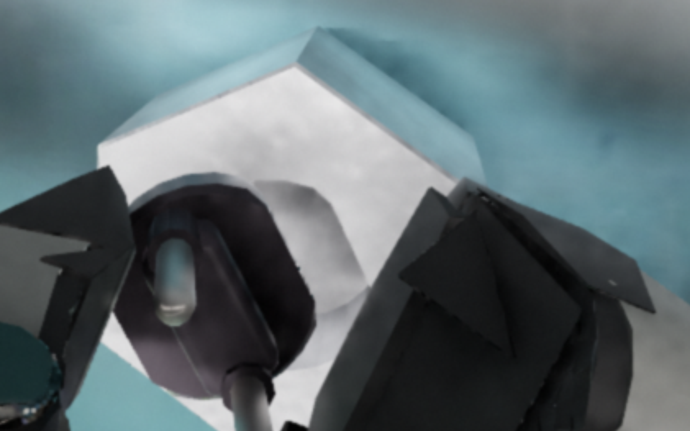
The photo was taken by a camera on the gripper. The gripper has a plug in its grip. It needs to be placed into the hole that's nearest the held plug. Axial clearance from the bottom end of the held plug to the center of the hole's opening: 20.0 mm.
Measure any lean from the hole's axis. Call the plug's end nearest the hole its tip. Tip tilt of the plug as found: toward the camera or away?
As found, the tip is tilted 11° away from the camera.

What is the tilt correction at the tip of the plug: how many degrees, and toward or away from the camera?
11° toward the camera

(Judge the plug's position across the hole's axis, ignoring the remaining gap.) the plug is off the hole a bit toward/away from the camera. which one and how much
toward, 8.0 mm

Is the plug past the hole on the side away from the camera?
No

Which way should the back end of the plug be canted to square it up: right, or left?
It should be canted left.

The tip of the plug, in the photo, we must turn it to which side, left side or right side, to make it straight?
right

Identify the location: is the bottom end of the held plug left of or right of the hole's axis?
Left

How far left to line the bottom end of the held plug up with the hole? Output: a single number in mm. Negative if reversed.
-9.2
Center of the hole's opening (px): (274, 277)
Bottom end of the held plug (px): (207, 274)
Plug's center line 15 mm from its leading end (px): (212, 329)
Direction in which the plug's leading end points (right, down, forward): [-0.06, -0.15, 0.99]
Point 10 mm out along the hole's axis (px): (263, 310)
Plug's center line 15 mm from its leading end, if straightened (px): (175, 337)
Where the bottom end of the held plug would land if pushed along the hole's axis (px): (238, 213)
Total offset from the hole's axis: 12.1 mm
